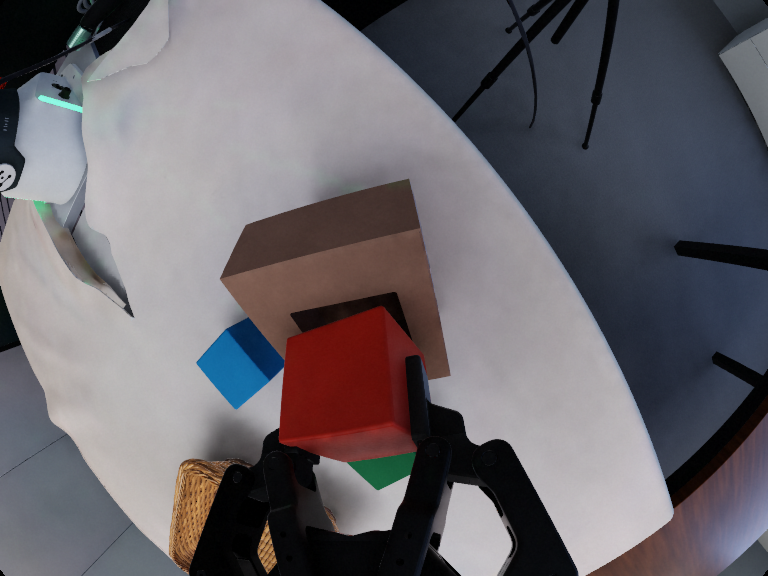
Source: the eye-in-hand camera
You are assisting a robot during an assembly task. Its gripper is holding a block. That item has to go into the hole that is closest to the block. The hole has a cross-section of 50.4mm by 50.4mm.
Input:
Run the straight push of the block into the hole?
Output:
Not yet. Tilt the block's rear end 2° to the left and 5° nearer to the camera, pivoting on its leading end. Turn it 11° clockwise, as seen from its rear end. Shift the block 0.5 mm to the left. Then slide it straight in.
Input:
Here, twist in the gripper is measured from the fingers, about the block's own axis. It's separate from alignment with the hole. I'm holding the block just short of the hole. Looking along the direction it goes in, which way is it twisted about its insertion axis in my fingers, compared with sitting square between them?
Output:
Counterclockwise
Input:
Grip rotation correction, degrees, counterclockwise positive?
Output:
-10°
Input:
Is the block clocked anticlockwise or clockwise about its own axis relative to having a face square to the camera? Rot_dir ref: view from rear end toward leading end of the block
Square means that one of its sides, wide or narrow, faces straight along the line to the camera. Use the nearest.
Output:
anticlockwise
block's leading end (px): (358, 346)
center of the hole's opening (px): (357, 336)
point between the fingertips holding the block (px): (360, 371)
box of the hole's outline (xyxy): [289, 291, 417, 369]
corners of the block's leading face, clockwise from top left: (285, 337), (382, 303), (424, 353), (342, 377)
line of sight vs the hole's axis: 53°
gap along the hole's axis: 6.1 mm
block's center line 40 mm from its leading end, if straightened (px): (357, 424)
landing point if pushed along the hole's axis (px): (358, 336)
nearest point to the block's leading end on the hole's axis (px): (357, 346)
